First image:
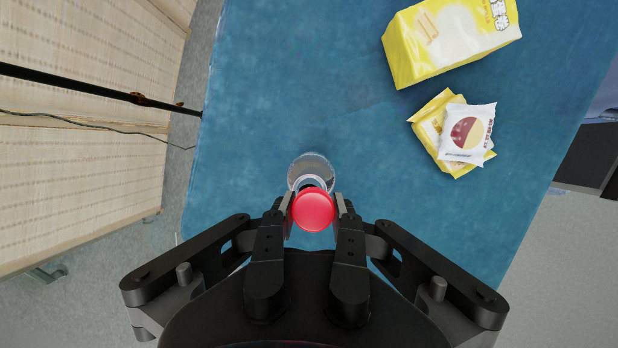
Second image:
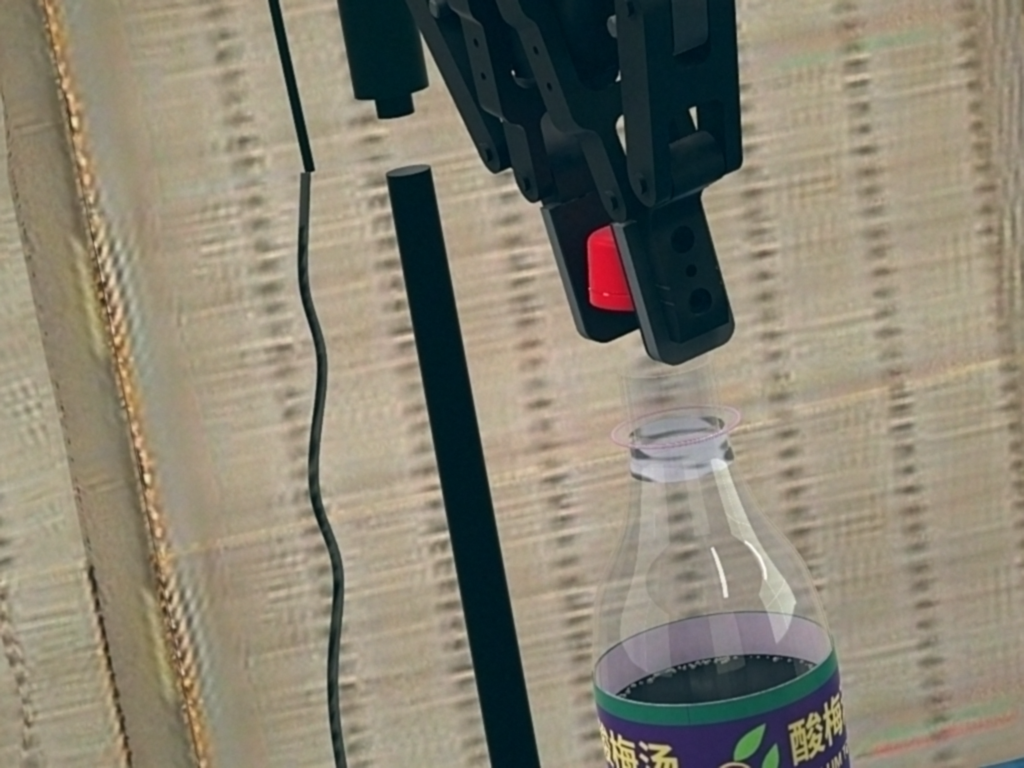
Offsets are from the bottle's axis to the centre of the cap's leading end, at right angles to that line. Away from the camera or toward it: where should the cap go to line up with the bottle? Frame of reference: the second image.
Away from it
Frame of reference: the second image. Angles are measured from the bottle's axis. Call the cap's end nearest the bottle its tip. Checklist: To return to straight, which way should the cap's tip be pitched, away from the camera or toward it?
The tip should be pitched 3° away from the camera.
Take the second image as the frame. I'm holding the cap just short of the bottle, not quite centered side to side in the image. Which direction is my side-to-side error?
Leftward.
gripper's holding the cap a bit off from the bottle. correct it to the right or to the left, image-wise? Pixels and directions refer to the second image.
to the right
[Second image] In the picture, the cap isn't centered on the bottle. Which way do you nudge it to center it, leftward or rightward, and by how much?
Rightward, 0.8 mm
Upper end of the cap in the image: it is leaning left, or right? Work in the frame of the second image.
right
